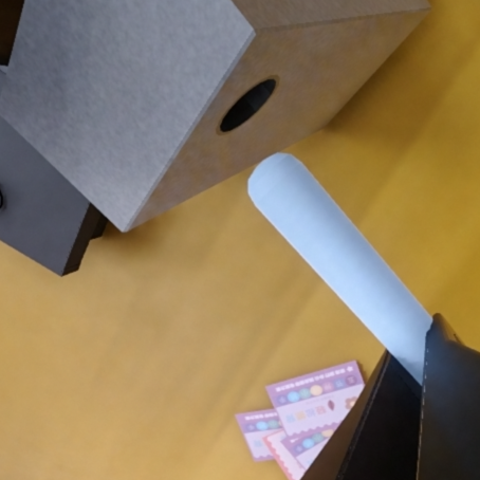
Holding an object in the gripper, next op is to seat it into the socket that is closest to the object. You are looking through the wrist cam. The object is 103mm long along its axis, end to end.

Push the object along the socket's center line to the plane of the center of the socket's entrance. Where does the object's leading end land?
(217, 113)
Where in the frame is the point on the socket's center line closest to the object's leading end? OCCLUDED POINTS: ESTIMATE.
(286, 151)
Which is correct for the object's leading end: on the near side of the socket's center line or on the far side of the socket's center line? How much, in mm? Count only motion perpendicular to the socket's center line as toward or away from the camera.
Near side, 10.5 mm
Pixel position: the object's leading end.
(260, 163)
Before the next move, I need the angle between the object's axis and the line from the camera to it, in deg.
84°
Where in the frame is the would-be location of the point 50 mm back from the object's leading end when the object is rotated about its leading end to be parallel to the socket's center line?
(410, 336)
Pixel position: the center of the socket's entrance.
(248, 106)
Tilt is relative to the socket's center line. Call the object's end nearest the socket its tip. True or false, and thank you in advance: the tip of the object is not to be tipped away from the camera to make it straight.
False
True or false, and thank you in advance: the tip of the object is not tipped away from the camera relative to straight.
True
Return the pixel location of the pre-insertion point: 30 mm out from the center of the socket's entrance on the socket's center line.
(339, 215)
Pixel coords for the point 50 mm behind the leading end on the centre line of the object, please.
(409, 332)
